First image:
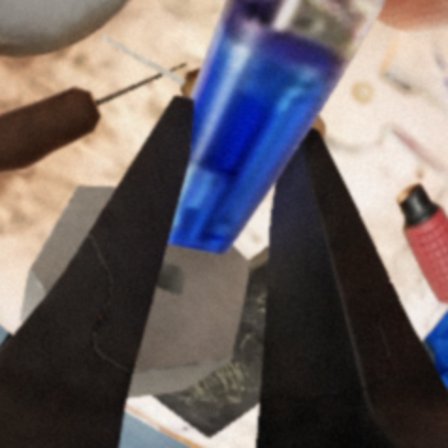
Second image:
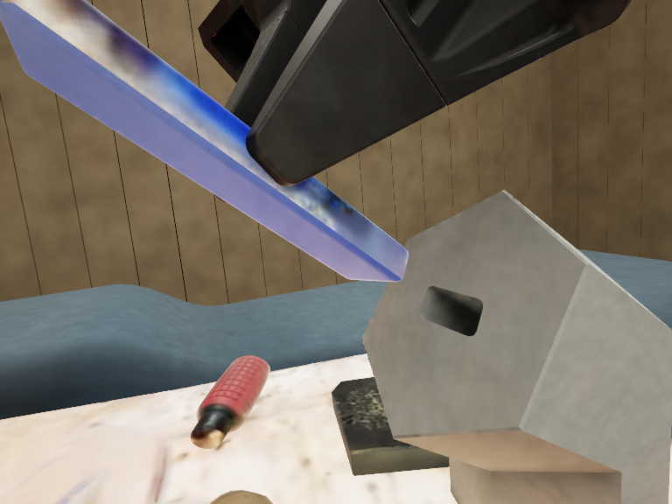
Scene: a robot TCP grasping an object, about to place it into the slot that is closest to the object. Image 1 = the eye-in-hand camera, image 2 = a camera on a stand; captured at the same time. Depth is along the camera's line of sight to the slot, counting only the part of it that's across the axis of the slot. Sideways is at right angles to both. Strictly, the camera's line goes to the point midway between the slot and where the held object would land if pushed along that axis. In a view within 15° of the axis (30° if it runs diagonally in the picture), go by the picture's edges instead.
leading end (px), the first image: (186, 236)
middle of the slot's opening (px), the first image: (150, 269)
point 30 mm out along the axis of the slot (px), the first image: (186, 214)
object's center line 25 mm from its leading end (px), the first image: (215, 179)
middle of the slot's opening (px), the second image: (449, 309)
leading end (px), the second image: (379, 267)
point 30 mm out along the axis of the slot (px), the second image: (361, 260)
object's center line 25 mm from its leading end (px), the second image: (302, 213)
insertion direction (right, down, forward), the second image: [0.78, 0.43, 0.45]
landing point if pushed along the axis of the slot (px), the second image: (442, 303)
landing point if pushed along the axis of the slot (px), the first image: (158, 275)

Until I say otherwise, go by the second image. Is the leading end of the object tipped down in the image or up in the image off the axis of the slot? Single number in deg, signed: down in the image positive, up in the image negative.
+4

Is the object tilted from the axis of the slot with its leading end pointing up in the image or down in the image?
down

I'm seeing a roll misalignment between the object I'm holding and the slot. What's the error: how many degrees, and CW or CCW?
11° CCW

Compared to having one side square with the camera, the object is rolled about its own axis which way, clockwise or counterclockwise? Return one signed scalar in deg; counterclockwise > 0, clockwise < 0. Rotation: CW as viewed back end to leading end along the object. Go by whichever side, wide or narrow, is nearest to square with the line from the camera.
+22

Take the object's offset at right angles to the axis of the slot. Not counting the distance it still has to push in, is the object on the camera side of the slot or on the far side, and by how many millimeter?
On the far side, 3.2 mm.

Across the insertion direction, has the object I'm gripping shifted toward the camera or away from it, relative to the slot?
It has shifted away from the camera.

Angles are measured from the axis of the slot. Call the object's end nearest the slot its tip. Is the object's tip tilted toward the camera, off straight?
No.

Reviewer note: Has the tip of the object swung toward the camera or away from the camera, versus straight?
The tip has swung 5° away from the camera.

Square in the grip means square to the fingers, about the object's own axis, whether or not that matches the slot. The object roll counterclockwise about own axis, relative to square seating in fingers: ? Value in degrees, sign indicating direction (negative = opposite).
-1
